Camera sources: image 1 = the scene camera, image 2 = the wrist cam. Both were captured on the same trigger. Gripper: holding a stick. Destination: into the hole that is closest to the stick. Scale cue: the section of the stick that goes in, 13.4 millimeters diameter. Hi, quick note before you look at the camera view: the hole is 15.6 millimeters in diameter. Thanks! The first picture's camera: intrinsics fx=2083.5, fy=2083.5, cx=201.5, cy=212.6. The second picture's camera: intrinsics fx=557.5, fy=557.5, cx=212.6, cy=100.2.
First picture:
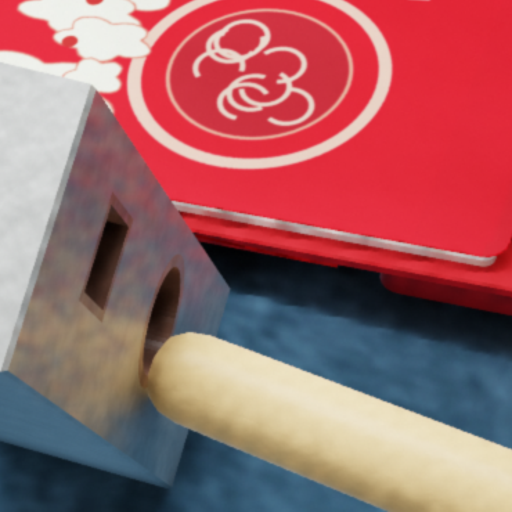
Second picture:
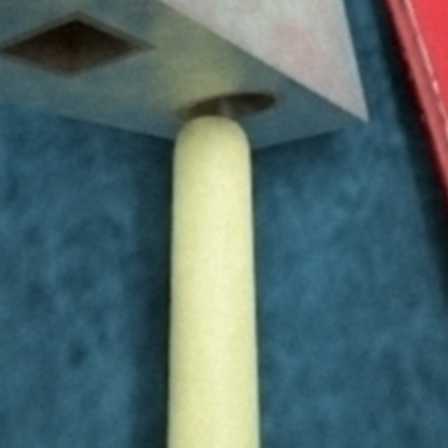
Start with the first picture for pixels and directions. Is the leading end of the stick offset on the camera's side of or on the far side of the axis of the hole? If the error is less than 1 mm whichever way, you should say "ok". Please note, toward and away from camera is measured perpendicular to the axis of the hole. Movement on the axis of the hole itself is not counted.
far side
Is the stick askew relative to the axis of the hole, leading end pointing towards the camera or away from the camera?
away
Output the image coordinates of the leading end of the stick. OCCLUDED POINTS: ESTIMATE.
[154, 364]
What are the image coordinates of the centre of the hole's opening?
[162, 321]
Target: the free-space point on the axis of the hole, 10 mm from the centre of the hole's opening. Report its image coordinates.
[230, 339]
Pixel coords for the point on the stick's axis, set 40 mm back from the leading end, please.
[419, 469]
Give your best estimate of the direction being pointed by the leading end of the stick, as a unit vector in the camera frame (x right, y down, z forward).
[-0.90, -0.33, 0.29]
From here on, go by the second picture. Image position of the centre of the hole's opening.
[231, 107]
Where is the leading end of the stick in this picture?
[211, 118]
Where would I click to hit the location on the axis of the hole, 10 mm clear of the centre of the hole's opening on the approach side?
[239, 165]
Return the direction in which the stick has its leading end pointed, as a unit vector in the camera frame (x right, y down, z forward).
[-0.01, -0.96, 0.27]
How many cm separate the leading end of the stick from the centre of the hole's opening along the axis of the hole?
0.01 cm
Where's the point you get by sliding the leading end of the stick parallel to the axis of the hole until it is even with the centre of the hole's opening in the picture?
[211, 118]
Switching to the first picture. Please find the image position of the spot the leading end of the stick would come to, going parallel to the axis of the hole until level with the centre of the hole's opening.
[154, 364]
